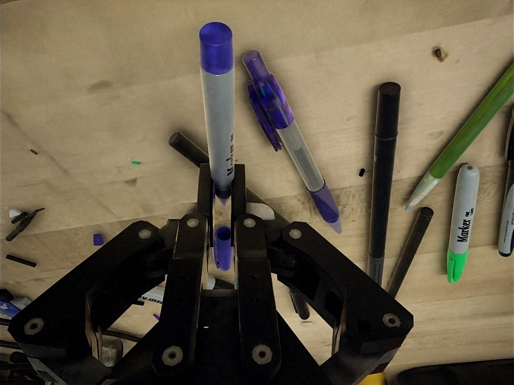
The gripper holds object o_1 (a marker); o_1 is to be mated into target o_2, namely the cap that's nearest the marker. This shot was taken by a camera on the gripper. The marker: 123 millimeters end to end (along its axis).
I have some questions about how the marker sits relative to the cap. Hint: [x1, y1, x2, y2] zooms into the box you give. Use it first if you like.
[170, 140, 290, 260]
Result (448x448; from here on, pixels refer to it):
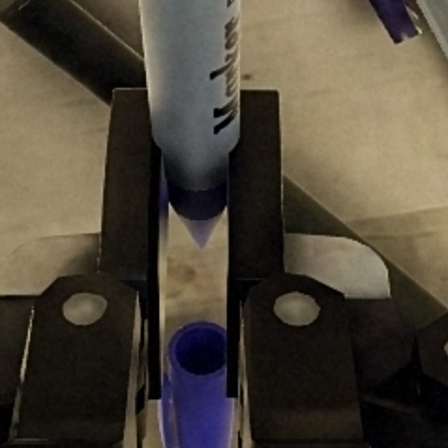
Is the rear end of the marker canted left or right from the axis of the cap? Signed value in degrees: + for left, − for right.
1
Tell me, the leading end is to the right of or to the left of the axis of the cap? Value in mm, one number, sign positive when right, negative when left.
0.3
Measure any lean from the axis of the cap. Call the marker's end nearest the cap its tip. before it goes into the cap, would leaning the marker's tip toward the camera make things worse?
no
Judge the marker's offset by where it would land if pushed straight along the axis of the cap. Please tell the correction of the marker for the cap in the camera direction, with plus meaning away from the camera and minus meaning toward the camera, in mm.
+1.8 mm
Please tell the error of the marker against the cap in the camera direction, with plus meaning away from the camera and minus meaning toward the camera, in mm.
-1.8 mm
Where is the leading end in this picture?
[201, 247]
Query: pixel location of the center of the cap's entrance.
[202, 351]
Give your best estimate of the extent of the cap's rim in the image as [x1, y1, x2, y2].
[174, 327, 229, 374]
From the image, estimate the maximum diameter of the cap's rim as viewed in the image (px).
55 px
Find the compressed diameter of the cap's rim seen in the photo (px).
47 px
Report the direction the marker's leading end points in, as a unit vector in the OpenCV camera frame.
[-0.06, 0.42, 0.90]
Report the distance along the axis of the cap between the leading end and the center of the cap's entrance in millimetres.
35.4 mm
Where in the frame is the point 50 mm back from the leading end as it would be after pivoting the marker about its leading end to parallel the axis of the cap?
[197, 26]
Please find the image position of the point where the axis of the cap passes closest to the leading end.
[199, 237]
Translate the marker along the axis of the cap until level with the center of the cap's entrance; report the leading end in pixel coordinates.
[203, 360]
